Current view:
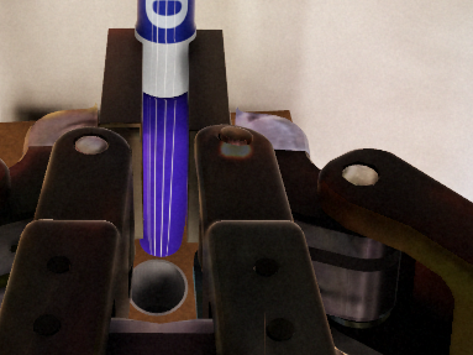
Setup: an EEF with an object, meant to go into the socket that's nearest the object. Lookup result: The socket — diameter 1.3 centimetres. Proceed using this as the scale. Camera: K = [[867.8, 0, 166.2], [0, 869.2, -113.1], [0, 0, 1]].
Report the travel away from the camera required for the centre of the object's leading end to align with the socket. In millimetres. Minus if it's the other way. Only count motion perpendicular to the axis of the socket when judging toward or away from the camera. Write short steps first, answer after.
Leading end at [160, 239], socket at [156, 286]
Gap along the axis ≈ 15.5 mm
Pushed straight in, it lands at [160, 283]
Its miss has a component of 3.2 px away from the camera
Scale that way ≈ 3.93 px/mm
Offset = 3.2 / 3.93 = 0.8 mm
Answer: -0.8
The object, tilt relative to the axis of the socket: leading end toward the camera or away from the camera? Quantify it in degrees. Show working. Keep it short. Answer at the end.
If it were straight, the object would be seen about 37° from end-on
It's seen about 43° from end-on
Its tail end leans 43 - 37 = 6° away from the camera, so its leading end points toward the camera
Answer: Toward, 6 deg
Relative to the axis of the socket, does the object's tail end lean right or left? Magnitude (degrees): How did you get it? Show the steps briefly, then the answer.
Leading end at [160, 239]
50 mm back along its center line: [165, 52]
If it were straight, that would be at [162, 69]
The difference has a component of 2.3 px right
At about 5.14 px/mm, that's 2.3 / 5.14 = 0.4 mm
Its tail end leans asin(0.4 / 50) = 0° that way
Answer: 0 deg
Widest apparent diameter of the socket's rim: 57 px
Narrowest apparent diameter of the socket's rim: 51 px
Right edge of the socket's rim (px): [185, 286]
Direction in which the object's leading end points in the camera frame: [-0.02, 0.91, 0.42]
